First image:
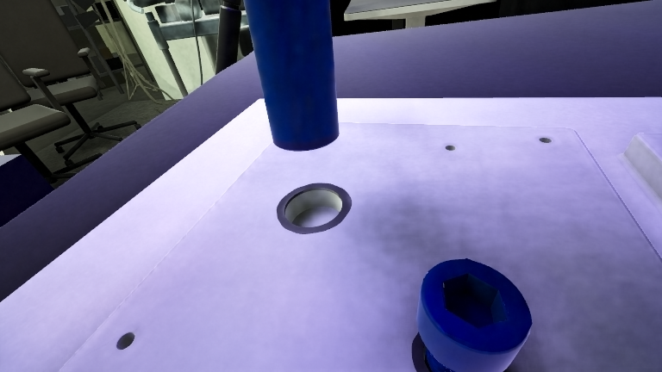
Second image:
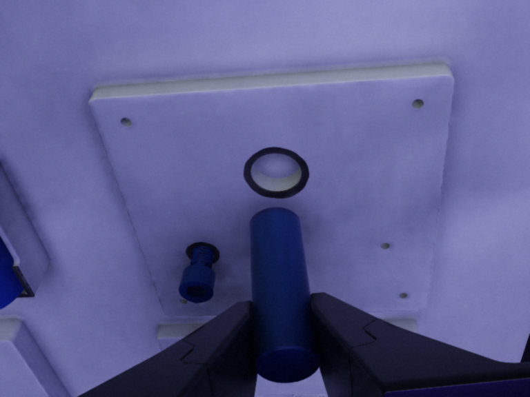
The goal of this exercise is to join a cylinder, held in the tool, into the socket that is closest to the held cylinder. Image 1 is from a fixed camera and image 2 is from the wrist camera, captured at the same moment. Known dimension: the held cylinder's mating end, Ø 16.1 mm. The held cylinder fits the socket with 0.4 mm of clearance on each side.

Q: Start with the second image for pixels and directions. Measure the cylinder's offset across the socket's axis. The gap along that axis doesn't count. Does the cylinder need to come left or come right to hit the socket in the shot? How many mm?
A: Left, 0.6 mm
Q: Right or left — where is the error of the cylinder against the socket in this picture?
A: Right
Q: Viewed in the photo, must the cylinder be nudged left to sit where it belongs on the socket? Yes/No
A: Yes
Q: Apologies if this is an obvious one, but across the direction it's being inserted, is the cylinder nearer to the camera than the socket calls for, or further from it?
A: further
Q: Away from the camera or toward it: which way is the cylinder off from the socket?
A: away
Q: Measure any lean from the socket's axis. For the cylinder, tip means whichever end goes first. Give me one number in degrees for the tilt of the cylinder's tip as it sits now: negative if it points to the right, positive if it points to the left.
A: +5.8°
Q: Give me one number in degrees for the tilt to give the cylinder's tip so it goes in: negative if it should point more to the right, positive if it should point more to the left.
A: -5.8°
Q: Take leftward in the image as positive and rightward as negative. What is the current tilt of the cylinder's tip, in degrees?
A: 5.8°
